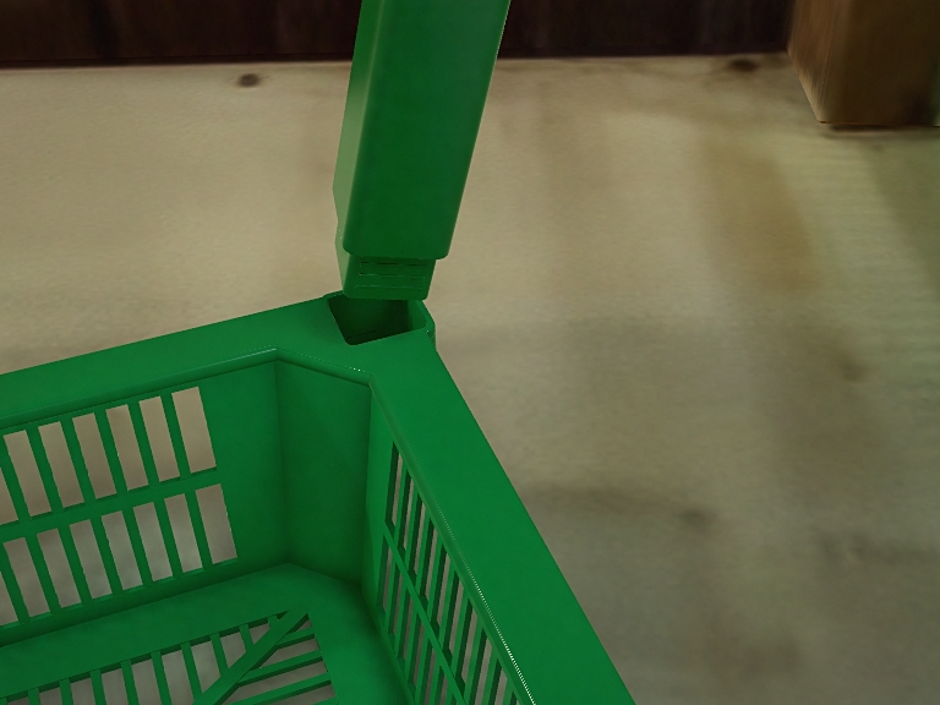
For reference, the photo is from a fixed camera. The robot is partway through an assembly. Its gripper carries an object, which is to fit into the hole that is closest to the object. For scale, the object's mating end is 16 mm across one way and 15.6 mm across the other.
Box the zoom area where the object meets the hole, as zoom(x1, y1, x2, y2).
zoom(130, 110, 590, 570)
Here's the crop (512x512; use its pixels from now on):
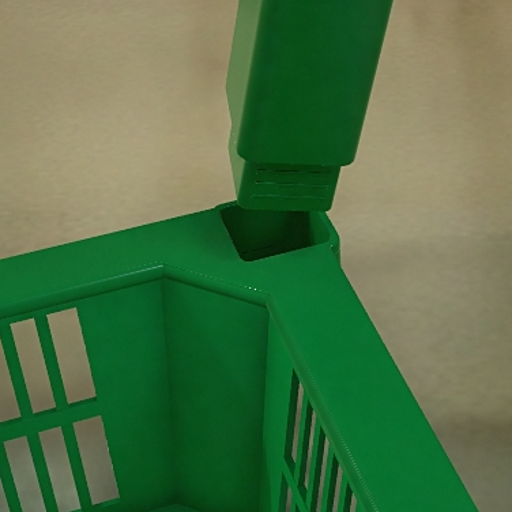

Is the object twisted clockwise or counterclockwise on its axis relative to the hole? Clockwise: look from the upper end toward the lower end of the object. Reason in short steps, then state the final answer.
Across its lower end, its midline runs from (232, 178) to (325, 182)
Matched to the hole, that would run from (234, 183) to (323, 176)
So it's rolled about 10° clockwise
Answer: Clockwise

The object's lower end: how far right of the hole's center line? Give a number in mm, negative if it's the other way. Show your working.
Lower end at (279, 180), hole at (274, 224)
Gap along the axis ≈ 13.0 mm
Pushed straight in, it lands at (284, 241)
Its miss has a component of 8.9 px right
Scale that way ≈ 5.82 px/mm
Offset = 8.9 / 5.82 = 1.5 mm
Answer: +1.5

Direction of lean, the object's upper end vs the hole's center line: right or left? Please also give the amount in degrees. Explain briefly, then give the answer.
Lower end at (279, 180)
20 mm back along its center line: (299, 81)
If it were straight, that would be at (270, 76)
The difference has a component of 28.1 px right
At about 6.43 px/mm, that's 28.1 / 6.43 = 4.4 mm
Its upper end leans asin(4.4 / 20) = 13° that way, so its lower end points left
Answer: Right, 13 deg

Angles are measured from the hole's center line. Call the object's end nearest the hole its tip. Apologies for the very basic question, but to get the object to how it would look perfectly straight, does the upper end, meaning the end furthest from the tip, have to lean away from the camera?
Yes

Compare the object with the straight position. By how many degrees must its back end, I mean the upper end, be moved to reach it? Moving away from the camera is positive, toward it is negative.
+4°

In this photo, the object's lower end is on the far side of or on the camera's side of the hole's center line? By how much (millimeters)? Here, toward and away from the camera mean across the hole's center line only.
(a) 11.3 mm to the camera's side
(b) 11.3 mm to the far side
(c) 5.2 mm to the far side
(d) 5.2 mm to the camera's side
d

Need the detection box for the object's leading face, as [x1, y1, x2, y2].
[227, 148, 332, 213]

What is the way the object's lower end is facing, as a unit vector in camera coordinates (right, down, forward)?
[-0.20, 0.72, 0.66]

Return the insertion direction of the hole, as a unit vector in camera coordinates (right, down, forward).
[0.02, 0.77, 0.64]
